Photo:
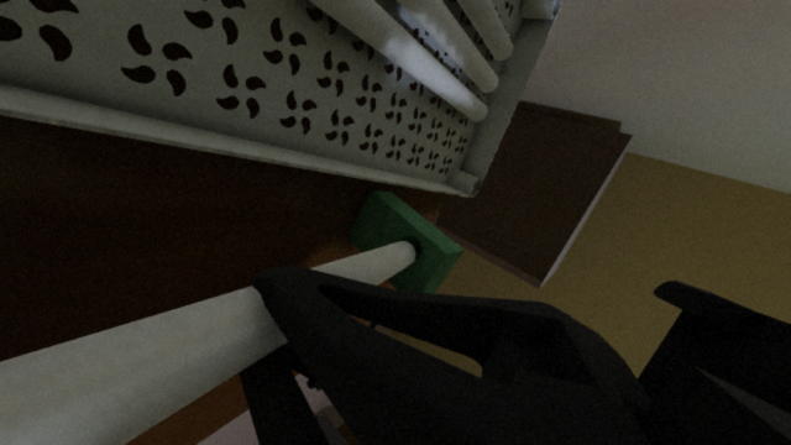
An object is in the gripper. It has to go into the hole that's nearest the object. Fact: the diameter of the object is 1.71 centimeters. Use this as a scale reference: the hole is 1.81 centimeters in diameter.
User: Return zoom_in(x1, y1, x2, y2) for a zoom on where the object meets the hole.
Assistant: zoom_in(300, 180, 440, 320)
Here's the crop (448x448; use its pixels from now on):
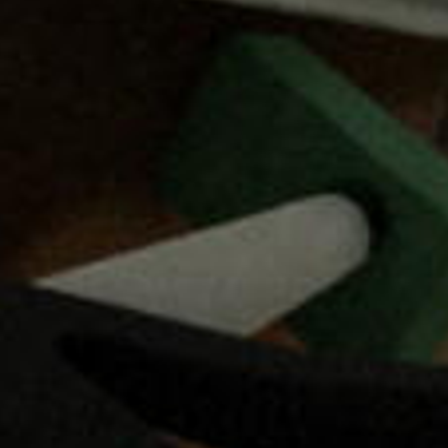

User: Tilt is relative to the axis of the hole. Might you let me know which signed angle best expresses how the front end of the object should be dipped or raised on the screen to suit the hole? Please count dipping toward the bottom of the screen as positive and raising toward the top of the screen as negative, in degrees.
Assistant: +4°

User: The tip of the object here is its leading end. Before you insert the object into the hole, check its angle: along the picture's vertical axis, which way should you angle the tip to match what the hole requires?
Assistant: Down

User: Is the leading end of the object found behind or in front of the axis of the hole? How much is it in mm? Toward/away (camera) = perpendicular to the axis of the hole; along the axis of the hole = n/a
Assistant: 2.4 mm behind

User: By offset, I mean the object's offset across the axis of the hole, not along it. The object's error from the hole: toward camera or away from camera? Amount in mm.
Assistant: Away from camera, 2.4 mm.

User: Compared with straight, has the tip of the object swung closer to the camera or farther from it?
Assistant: farther

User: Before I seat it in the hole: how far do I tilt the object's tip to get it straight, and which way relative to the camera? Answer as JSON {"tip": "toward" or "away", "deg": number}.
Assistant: {"tip": "toward", "deg": 17}

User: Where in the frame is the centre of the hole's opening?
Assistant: (351, 218)

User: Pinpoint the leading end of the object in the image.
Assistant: (330, 235)

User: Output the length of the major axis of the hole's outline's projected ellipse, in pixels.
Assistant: 86

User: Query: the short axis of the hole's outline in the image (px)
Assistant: 71

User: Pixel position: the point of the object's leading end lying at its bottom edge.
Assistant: (338, 275)

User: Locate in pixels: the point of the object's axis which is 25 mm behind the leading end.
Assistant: (290, 253)

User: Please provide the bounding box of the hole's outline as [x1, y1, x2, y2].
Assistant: [316, 175, 388, 261]

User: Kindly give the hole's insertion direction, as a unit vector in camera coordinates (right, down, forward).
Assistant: [0.59, -0.02, 0.81]

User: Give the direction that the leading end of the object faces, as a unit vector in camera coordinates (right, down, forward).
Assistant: [0.32, -0.03, 0.95]

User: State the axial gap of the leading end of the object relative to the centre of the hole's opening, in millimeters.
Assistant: 5.3

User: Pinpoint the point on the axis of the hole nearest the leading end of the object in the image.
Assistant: (337, 221)

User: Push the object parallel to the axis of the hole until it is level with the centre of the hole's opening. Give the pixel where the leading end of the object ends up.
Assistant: (344, 232)

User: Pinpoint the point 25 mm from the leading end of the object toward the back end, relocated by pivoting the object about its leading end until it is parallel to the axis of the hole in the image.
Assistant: (254, 249)
